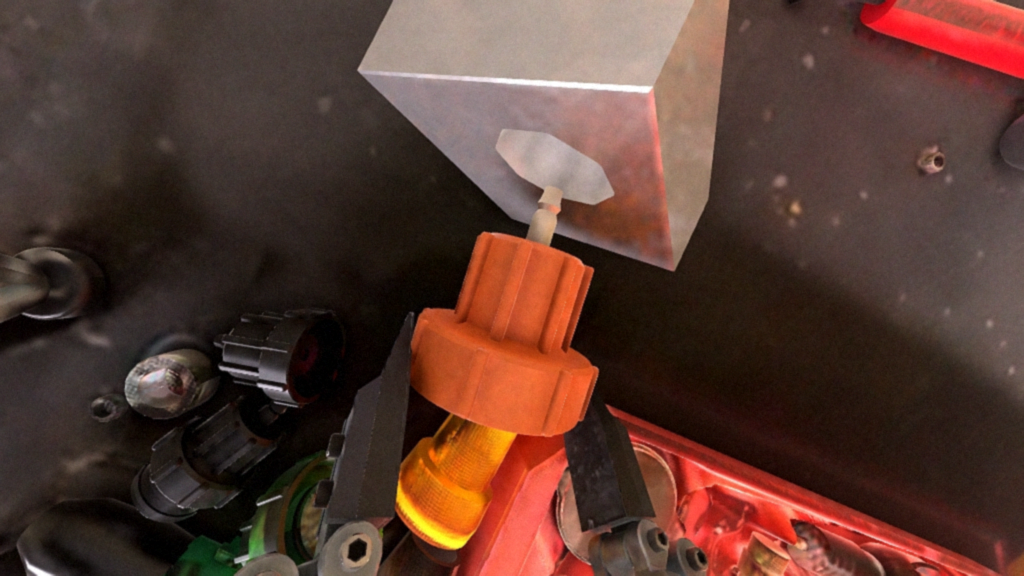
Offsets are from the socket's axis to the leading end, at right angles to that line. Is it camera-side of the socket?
No.
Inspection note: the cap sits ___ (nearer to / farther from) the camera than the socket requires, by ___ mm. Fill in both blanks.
Farther from, 2.4 mm
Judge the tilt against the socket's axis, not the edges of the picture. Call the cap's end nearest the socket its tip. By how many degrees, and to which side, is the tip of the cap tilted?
9° to the left
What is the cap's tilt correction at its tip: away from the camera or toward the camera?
The tip needs 4° away from the camera.
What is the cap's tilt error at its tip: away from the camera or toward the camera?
The tip is off by 4° toward the camera.
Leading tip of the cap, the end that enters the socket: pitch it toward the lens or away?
Away
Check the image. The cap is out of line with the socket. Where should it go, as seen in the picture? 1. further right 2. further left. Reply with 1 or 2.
2
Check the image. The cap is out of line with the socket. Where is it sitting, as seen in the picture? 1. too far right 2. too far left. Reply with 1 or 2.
1
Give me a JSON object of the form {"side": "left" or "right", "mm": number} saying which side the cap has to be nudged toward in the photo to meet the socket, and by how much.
{"side": "left", "mm": 3.3}
